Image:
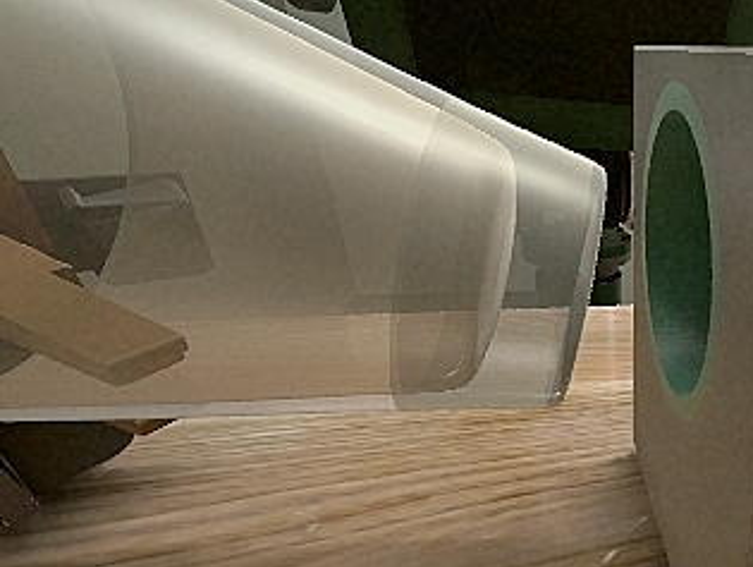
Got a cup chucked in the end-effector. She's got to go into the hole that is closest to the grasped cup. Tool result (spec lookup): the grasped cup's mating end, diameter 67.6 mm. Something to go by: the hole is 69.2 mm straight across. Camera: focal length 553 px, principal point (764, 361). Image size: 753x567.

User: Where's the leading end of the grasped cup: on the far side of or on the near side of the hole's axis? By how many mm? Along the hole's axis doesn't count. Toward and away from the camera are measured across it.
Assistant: Unclear from this view: probably between 4.0 mm to the near side and 8.0 mm to the far side. A closer look or another angle would help.
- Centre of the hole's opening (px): (671, 260)
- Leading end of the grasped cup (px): (581, 289)
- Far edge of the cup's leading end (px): (575, 287)
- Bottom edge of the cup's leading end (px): (559, 405)
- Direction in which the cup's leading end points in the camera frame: [0.91, 0.17, 0.39]
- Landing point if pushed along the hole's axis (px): (667, 287)
